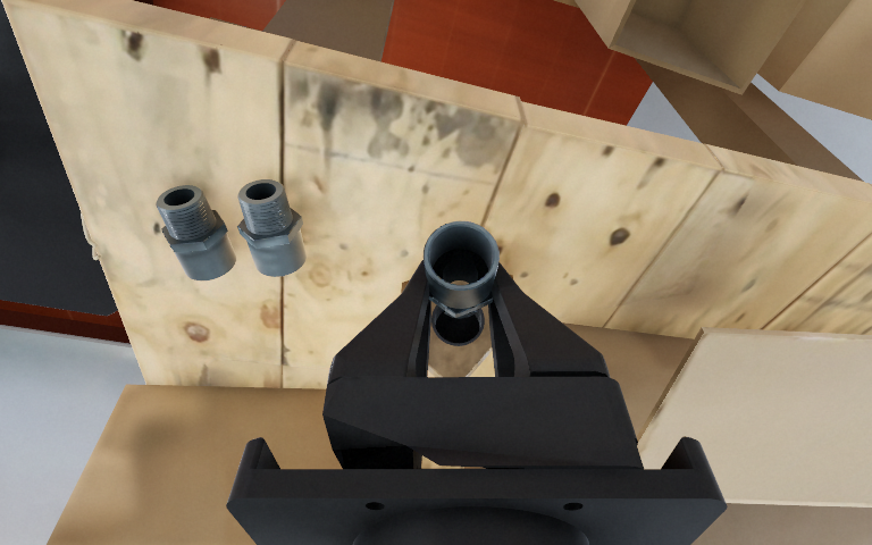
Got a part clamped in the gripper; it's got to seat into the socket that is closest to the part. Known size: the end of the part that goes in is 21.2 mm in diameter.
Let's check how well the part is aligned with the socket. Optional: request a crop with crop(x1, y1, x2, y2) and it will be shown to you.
crop(370, 220, 520, 370)
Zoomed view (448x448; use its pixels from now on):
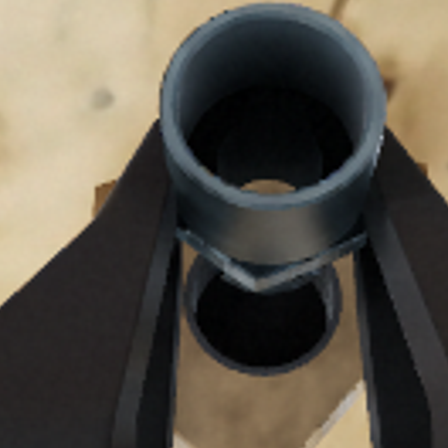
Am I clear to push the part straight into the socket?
Not yet. Move the part 3 mm toward the viewer. Then guide it straight in.
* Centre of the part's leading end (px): (267, 224)
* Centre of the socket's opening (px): (262, 297)
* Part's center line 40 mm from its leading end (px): (271, 109)
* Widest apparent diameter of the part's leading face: 148 px
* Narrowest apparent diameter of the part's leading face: 138 px
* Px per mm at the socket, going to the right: 6.3
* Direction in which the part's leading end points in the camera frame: [0.03, 0.37, 0.93]
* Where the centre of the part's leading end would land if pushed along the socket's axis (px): (262, 281)
